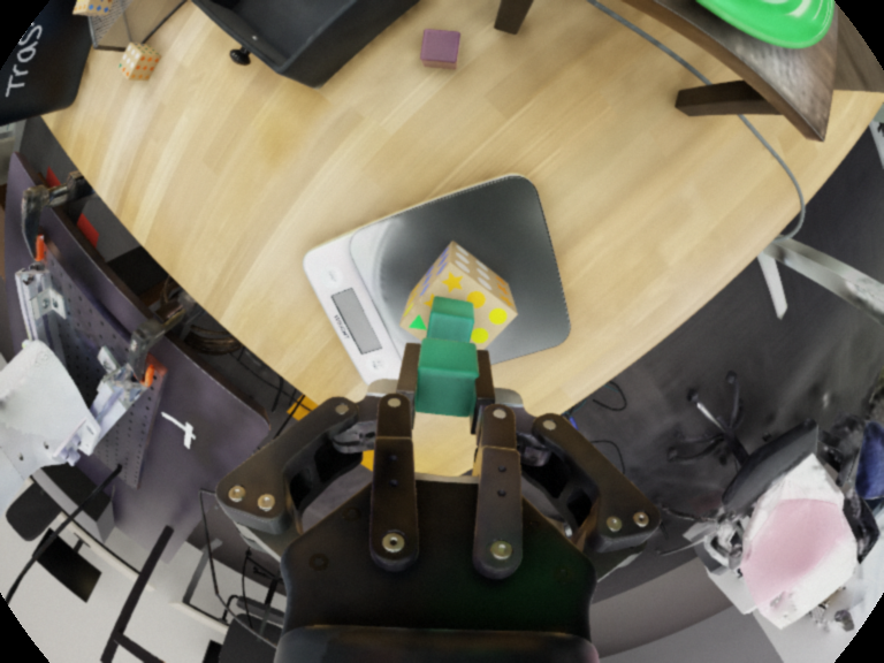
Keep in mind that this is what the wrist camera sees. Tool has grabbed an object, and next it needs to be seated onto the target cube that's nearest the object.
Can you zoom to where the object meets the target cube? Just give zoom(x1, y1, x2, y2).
zoom(360, 250, 530, 420)
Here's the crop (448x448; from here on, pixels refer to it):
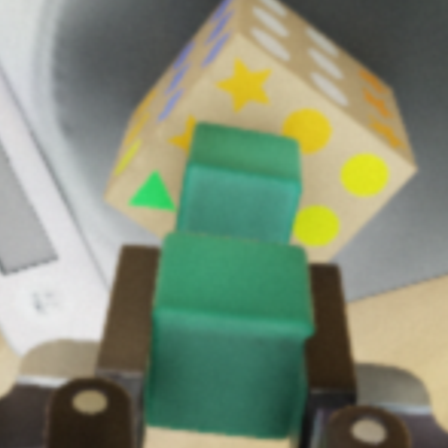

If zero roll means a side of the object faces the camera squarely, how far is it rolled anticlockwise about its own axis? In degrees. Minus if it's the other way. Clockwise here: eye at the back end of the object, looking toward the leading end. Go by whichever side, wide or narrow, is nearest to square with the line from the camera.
-6

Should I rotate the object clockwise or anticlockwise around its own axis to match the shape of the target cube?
Clockwise

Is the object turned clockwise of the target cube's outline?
No.

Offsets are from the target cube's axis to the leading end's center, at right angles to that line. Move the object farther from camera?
Yes

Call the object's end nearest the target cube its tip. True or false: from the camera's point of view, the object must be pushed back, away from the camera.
True

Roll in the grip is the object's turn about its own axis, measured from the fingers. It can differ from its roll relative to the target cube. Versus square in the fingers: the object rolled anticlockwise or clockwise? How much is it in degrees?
Clockwise, 2 deg
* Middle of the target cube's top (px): (234, 225)
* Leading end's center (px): (227, 292)
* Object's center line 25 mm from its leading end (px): (224, 380)
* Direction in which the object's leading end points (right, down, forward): [0.03, -0.50, 0.86]
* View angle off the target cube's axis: 30 deg
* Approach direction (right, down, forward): [0.05, -0.48, 0.88]
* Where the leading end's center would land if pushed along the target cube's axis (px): (234, 204)
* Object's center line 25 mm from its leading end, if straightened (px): (220, 377)
